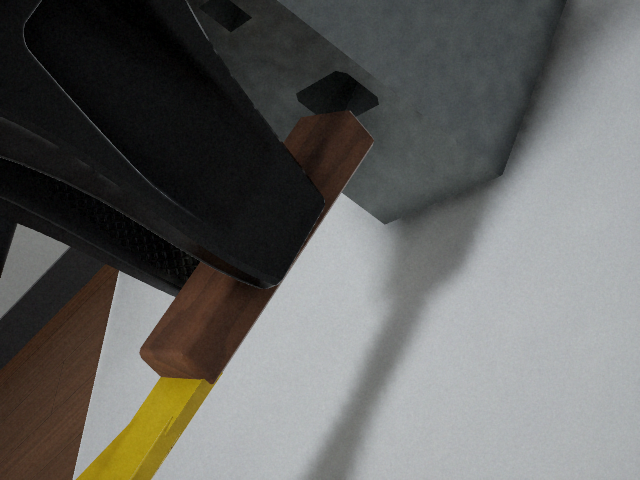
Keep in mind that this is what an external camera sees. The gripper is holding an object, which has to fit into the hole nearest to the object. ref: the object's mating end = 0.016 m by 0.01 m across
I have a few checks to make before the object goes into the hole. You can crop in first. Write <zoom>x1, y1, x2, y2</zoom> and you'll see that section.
<zoom>130, 0, 490, 360</zoom>
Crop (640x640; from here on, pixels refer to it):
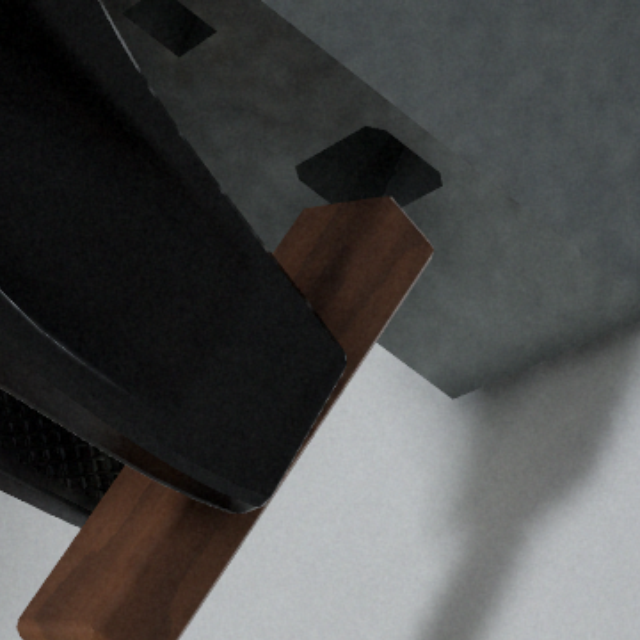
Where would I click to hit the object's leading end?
(373, 224)
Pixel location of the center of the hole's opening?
(368, 176)
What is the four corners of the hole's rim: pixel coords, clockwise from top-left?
(287, 170), (374, 121), (451, 181), (362, 228)
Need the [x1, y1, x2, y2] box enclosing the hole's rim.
[287, 121, 451, 228]
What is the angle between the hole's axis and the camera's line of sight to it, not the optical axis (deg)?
56°
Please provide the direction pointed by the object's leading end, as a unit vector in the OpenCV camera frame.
[0.50, -0.75, 0.43]
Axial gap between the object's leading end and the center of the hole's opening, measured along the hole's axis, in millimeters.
6.7 mm
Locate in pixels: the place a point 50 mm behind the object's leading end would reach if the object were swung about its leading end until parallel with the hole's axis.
(209, 594)
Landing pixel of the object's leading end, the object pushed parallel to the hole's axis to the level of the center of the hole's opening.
(393, 179)
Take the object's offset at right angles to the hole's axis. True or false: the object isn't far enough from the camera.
True
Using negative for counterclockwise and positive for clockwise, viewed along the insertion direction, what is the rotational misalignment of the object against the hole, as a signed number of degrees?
+10°
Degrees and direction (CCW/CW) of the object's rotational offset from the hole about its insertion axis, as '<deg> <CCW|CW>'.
10 CW
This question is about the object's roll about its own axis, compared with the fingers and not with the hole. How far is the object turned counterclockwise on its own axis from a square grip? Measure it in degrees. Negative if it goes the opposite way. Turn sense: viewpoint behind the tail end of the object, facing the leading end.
-12
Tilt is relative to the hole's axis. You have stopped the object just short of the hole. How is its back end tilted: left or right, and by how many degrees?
Left, 9°
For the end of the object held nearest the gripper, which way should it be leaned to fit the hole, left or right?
right
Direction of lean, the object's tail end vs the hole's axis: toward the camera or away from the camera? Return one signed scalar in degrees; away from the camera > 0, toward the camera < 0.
4
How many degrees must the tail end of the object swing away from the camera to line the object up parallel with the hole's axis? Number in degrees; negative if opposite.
-4
